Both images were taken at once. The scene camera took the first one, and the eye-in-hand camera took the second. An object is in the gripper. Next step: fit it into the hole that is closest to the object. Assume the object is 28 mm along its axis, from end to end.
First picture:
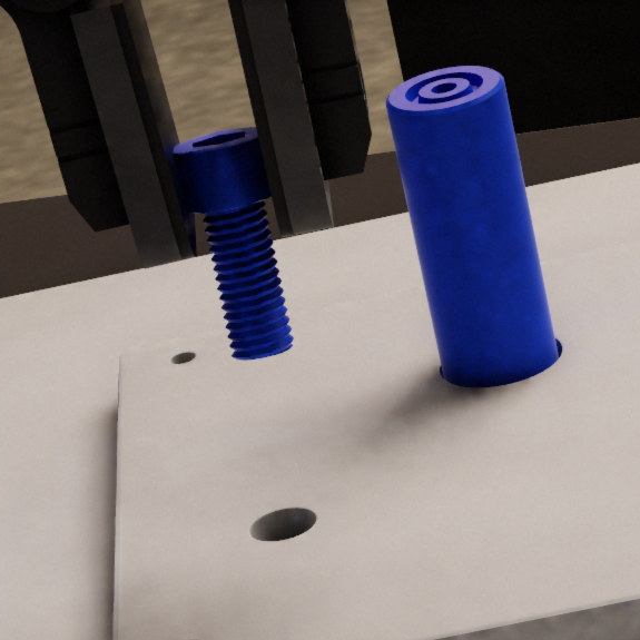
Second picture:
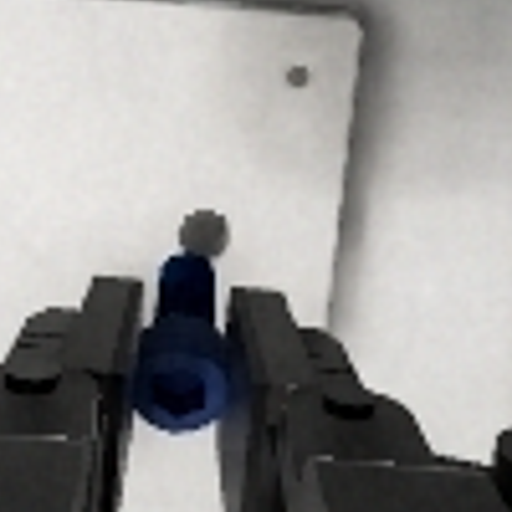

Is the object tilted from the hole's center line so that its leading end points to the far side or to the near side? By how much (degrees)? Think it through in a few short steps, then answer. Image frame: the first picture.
Leading end at (263, 351)
20 mm back along its center line: (231, 201)
If it were straight, that would be at (230, 209)
The difference has a component of 10.7 px to the far side
At about 2.86 px/mm, that's 10.7 / 2.86 = 3.7 mm
Its back end leans asin(3.7 / 20) = 11° that way, so its leading end points to the near side
Final answer: Near side, 11°

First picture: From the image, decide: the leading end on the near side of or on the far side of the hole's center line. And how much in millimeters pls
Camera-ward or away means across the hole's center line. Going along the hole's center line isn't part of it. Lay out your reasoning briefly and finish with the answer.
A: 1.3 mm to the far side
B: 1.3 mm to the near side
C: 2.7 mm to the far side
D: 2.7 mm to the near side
The first picture: leading end at (263, 351), hole at (282, 523)
The second picture: leading end at (187, 273), hole at (204, 235)
Let g be the gap along the axis, d the offset away from the first picture's camera, and s the offset to the right in the first picture
s ≈ 2.7 mm
In the first picture it looks 22.1 mm out along the axis: 0.9 g + 0.44 d = 22.1
In the second picture it looks 5.6 mm out along the axis: 0.32 g + 0.95 d - 0.03 s = 5.6
Solving: g = 25.9 mm, d = -2.7 mm
Final answer: D

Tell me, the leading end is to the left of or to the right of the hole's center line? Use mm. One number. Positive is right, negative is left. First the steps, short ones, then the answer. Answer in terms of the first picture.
Leading end at (263, 351), hole at (282, 523)
Gap along the axis ≈ 25.9 mm
Pushed straight in, it lands at (305, 527)
Its miss has a component of 20.8 px right
Scale that way ≈ 7.6 px/mm
Offset = 20.8 / 7.6 = 2.7 mm
Final answer: 2.7

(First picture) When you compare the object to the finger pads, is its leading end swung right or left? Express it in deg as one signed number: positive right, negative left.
-1

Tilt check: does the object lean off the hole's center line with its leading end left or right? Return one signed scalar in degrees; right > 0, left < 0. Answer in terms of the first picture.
-1

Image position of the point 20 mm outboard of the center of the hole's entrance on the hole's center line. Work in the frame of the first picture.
(250, 389)

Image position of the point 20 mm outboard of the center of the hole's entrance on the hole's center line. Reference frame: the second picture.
(205, 277)

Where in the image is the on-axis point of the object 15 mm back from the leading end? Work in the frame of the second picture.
(183, 332)

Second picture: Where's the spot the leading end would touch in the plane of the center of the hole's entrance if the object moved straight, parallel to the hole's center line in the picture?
(189, 220)

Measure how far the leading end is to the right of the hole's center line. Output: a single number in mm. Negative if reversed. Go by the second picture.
-2.7

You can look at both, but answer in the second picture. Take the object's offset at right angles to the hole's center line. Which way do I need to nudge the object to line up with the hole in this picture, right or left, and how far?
Right, 2.7 mm

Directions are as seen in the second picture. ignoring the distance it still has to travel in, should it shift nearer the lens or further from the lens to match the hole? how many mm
further from the lens, 2.7 mm

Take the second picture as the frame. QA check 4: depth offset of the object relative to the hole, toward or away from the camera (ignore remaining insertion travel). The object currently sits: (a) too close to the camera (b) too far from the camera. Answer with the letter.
a

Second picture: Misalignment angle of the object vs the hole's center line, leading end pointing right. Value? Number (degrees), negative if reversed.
1
